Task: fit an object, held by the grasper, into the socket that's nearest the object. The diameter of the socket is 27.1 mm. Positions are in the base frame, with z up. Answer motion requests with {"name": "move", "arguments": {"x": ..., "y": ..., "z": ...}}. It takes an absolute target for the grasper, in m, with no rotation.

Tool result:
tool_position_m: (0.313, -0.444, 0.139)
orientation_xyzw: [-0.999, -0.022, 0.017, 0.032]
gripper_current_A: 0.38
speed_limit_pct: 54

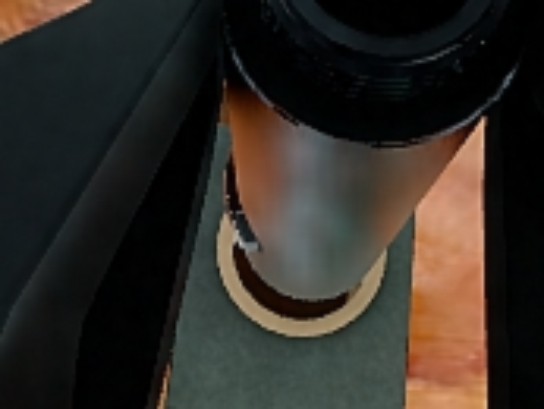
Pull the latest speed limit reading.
54%
